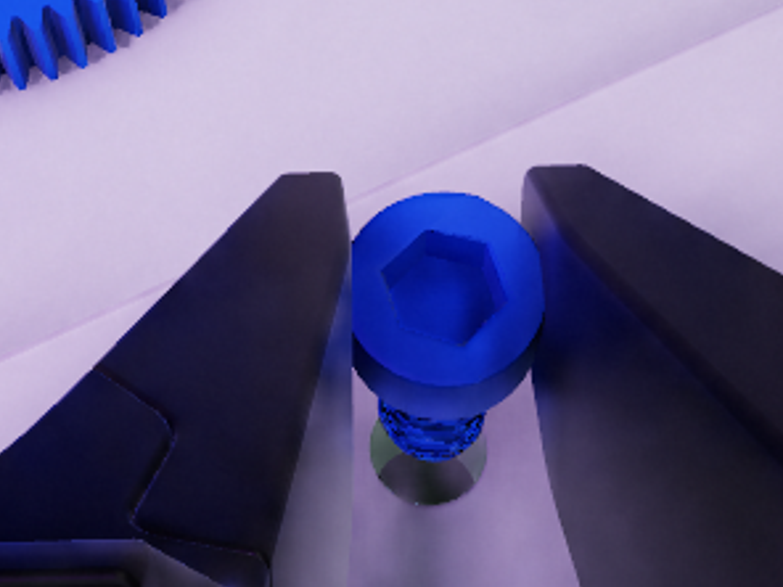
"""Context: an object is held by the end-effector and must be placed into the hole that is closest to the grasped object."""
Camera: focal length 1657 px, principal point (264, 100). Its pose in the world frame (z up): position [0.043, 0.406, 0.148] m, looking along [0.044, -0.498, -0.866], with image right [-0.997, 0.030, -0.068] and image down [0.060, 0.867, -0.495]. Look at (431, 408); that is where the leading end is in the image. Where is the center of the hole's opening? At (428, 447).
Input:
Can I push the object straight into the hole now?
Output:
No. Swing the object's top 4 degrees away from the camera, pivoting on its leading end. Move the object 1.9 mm towards the camera. Then guide it straight in.

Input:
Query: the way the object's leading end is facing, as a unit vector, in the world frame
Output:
[-0.01, -0.08, -1.00]

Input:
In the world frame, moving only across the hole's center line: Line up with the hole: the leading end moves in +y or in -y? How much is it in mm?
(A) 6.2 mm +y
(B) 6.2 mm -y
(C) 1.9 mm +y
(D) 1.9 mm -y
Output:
C

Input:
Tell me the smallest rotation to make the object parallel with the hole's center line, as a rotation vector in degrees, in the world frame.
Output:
[4, -1, 0]

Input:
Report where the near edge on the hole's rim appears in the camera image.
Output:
(424, 503)

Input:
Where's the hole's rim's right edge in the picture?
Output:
(486, 451)

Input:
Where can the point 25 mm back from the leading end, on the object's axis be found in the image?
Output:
(438, 306)

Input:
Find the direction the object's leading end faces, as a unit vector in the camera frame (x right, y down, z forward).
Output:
[0.07, 0.43, 0.90]

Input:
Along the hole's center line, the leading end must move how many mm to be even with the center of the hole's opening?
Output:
3.8 mm

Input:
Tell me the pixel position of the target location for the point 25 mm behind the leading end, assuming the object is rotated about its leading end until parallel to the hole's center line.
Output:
(439, 277)

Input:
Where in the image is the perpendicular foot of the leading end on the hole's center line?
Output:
(429, 431)

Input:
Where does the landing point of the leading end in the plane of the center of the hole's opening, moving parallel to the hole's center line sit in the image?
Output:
(430, 424)
